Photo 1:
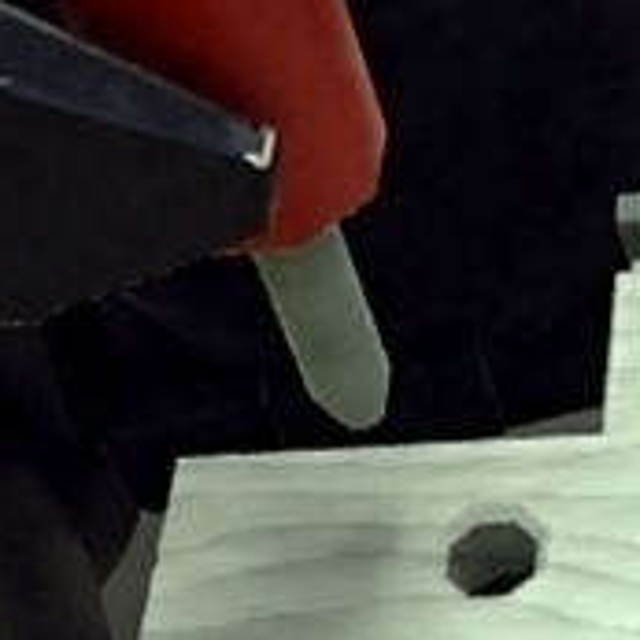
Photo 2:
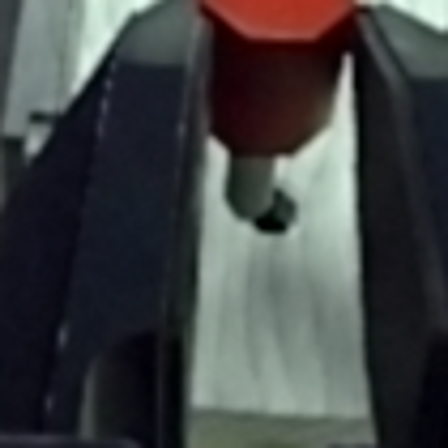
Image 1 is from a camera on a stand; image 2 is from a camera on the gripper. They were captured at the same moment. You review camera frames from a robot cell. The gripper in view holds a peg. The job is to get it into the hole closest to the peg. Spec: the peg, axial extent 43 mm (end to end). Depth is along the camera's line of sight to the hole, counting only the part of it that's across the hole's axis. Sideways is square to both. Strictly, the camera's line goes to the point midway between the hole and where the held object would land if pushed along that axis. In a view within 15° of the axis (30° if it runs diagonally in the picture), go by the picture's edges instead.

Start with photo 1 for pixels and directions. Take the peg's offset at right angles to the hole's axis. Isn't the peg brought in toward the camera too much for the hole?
No
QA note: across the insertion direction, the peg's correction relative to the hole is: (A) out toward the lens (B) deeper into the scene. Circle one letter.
A
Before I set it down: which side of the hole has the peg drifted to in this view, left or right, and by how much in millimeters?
Left, 4.6 millimeters
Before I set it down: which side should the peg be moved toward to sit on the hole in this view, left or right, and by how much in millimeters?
Right, 4.6 millimeters
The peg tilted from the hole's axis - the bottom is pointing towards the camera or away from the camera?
towards
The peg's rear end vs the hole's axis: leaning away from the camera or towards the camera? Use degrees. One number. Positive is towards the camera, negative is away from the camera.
-3
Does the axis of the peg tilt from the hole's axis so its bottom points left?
yes
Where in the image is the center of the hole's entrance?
(489, 552)
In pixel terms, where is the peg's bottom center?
(363, 415)
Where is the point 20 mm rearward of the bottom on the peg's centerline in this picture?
(283, 210)
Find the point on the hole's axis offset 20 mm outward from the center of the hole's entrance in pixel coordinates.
(419, 383)
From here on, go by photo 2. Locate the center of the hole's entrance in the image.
(272, 206)
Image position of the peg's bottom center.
(244, 212)
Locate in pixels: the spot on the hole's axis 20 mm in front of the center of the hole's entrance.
(298, 121)
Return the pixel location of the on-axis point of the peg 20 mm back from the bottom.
(258, 116)
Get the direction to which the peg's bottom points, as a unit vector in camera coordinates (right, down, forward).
[-0.04, 0.70, 0.72]
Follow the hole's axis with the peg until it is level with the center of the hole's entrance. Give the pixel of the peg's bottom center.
(233, 255)
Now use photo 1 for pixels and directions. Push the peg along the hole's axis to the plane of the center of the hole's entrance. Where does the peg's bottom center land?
(403, 502)
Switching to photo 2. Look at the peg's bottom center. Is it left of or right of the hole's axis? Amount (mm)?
3.2 mm left
